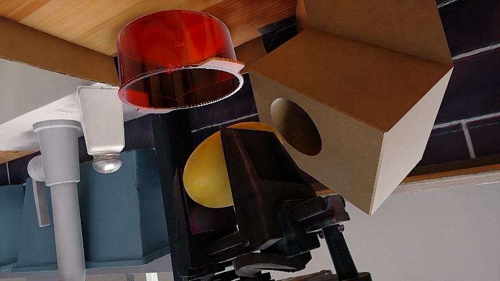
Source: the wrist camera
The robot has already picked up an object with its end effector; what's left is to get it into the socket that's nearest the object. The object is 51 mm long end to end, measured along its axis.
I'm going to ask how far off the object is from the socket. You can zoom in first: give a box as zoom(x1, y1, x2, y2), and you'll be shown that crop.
zoom(140, 20, 330, 210)
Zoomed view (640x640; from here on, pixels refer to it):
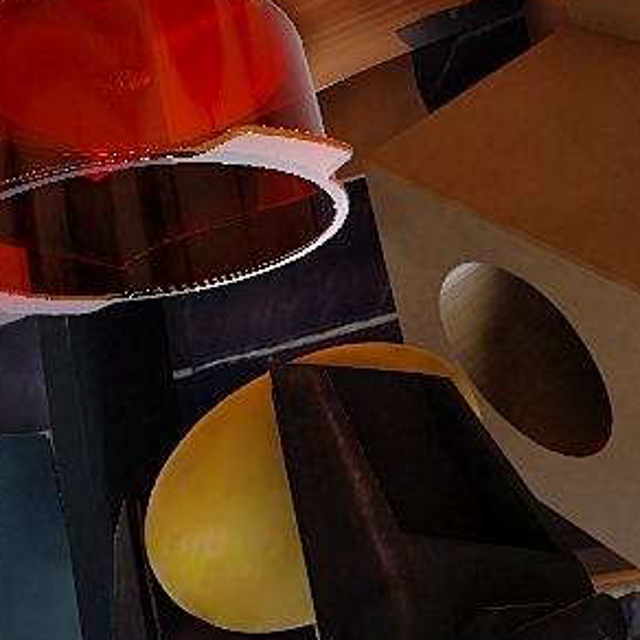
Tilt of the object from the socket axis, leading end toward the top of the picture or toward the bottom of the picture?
down
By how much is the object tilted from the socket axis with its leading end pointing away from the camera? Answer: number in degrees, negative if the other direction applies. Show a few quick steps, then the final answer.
If it were straight, the object would be seen about 64° from end-on
It's seen about 68° from end-on
Its tail end leans 68 - 64 = 4° further from the camera, so its leading end points nearer to the camera
Final answer: -4
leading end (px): (462, 388)
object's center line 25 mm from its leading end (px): (323, 478)
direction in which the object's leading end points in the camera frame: [0.81, -0.51, 0.29]
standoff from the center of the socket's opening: 10.1 mm
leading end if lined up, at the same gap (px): (475, 401)
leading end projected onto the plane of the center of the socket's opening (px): (509, 350)
